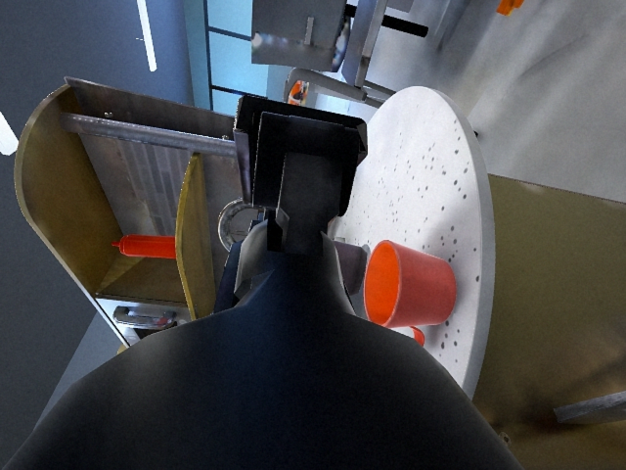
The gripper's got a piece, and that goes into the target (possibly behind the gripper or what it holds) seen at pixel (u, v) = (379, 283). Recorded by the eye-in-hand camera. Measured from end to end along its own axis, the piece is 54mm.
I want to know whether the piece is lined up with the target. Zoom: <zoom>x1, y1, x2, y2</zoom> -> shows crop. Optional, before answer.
<zoom>320, 130, 570, 380</zoom>
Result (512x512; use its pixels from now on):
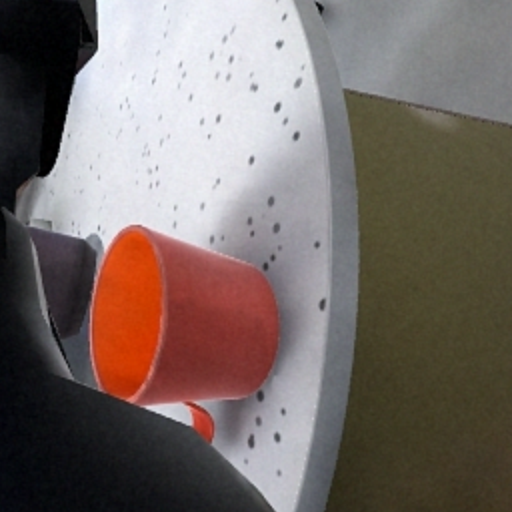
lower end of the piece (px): [86, 292]
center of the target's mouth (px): [121, 313]
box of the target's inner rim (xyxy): [91, 231, 160, 400]
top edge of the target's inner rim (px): [129, 231]
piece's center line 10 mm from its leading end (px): [50, 283]
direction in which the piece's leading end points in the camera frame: [0.97, 0.23, -0.11]
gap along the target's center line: 22.8 mm
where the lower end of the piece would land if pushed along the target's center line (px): [165, 303]
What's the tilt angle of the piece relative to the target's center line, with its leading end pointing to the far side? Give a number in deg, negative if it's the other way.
-14
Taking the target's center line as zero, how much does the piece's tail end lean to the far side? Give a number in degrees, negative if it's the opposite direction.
+14
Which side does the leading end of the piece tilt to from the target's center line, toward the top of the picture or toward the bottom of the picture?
down
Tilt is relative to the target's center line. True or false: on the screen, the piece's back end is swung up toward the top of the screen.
True
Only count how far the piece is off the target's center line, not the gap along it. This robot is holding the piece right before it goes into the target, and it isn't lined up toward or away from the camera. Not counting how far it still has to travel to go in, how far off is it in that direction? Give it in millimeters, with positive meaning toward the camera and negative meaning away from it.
+29.1 mm
